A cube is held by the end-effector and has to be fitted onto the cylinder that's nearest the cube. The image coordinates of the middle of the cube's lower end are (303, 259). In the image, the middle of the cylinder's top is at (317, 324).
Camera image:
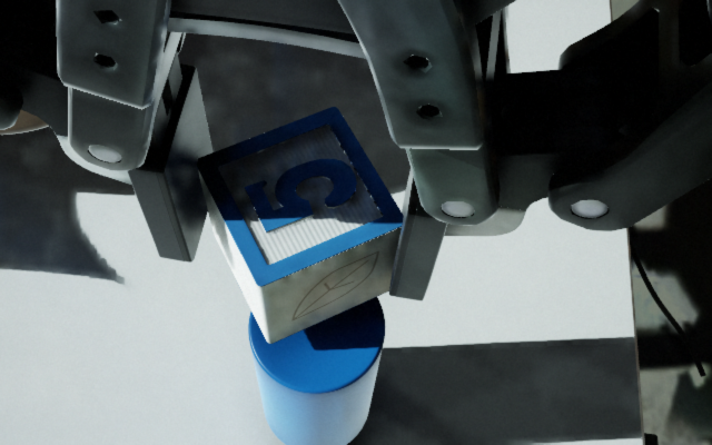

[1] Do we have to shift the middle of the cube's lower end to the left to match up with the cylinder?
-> No
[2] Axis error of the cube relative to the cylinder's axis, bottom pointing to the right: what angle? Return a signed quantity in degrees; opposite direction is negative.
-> +1
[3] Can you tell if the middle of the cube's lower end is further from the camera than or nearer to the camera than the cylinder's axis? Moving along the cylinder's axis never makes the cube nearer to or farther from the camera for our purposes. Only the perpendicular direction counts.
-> Further
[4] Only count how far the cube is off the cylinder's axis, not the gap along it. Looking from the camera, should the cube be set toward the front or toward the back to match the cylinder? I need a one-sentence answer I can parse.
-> It should be set toward the front.
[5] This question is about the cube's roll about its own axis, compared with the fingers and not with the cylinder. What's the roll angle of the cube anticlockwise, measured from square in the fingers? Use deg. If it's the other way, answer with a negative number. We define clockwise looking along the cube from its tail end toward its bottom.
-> +36
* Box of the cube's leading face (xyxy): [212, 180, 396, 346]
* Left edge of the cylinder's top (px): (247, 324)
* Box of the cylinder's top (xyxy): [247, 261, 386, 392]
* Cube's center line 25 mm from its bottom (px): (301, 202)
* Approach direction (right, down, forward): [-0.05, 0.46, 0.89]
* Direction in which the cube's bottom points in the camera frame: [-0.04, 0.47, 0.88]
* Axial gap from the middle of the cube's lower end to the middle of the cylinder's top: 5.3 mm
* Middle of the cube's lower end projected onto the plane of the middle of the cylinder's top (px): (303, 269)
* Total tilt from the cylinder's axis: 1°
